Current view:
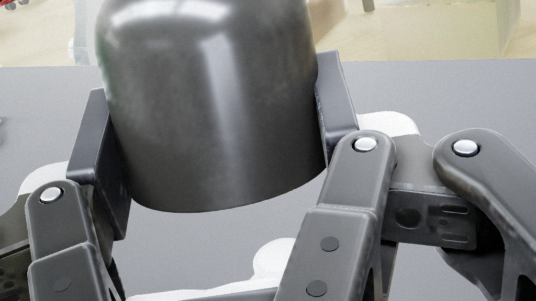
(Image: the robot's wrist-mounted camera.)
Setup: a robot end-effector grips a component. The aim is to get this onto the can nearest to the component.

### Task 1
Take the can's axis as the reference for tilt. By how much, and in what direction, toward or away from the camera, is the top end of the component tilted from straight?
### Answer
11.3° away from the camera
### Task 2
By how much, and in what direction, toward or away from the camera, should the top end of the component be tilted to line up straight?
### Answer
11.3° toward the camera
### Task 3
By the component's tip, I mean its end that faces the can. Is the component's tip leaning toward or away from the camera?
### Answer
It's leaning toward the camera.
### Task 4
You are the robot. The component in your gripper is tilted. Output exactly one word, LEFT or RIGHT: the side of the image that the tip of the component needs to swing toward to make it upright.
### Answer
RIGHT
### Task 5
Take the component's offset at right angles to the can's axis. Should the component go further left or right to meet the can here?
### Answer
right
